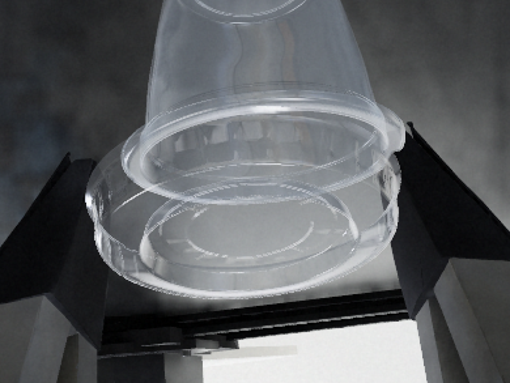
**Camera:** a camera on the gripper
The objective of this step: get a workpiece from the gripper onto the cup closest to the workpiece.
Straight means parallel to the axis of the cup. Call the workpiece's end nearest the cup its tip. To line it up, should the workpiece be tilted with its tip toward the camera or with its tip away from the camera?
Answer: Tilt it 13° with its tip toward the camera.
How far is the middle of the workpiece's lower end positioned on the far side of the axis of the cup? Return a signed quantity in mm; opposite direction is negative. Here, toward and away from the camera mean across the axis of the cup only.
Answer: 0.3
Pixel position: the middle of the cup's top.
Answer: [265, 165]
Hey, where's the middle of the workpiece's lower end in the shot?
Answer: [247, 203]
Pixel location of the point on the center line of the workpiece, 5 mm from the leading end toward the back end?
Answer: [249, 233]
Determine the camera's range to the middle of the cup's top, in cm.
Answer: 9.0 cm
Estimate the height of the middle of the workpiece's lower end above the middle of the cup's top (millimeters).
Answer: 5.9 mm
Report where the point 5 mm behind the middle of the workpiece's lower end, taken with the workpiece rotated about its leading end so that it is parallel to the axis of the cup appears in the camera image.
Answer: [249, 235]
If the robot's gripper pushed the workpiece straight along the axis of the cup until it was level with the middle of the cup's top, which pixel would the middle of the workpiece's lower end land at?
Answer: [244, 167]
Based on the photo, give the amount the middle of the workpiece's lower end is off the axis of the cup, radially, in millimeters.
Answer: 3.4 mm
